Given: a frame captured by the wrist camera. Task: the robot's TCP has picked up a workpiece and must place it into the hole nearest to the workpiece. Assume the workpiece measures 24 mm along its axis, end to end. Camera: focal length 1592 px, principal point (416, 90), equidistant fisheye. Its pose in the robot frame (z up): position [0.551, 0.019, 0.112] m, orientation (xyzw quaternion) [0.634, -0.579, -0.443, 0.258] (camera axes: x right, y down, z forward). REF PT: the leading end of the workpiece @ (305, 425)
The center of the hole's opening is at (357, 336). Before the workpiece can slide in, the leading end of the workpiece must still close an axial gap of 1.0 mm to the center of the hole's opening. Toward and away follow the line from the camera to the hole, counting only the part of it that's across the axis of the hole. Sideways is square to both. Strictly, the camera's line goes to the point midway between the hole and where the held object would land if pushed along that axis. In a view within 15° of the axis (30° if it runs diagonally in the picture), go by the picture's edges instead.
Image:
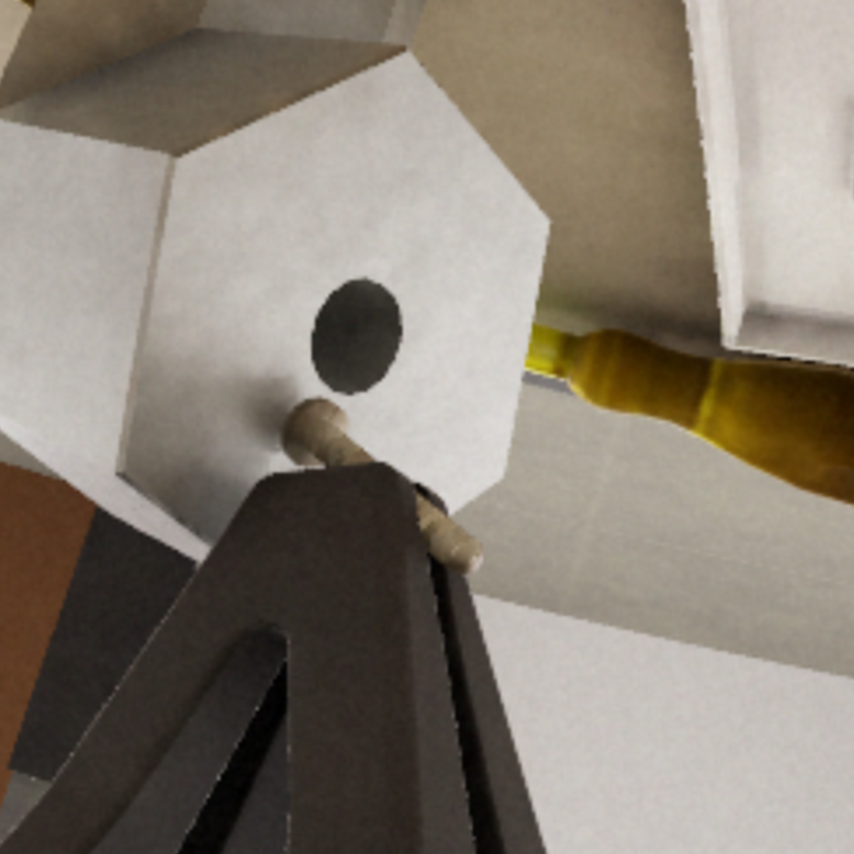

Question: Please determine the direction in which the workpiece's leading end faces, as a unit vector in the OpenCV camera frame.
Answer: [-0.57, -0.28, 0.77]
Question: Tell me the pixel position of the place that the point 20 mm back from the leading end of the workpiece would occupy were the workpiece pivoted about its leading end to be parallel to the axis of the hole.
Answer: (465, 484)
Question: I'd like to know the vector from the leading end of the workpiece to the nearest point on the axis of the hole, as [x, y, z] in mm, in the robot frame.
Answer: [0.0, -2.7, -9.0]
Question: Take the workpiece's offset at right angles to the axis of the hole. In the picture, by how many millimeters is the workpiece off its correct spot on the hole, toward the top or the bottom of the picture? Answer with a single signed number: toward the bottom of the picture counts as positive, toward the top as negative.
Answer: +8.8 mm
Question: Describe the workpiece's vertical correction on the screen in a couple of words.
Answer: Move it up
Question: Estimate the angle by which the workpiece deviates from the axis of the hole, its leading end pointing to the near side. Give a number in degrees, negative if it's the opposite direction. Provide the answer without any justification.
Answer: -1
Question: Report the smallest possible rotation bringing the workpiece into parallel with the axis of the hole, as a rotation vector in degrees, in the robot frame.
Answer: [10, 8, 1]
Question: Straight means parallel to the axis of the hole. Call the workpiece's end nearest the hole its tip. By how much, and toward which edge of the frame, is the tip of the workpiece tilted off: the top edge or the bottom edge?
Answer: 13° toward the top edge
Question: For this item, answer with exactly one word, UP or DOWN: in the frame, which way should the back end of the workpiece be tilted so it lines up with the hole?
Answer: UP
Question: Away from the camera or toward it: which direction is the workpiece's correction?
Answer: Away from the camera.
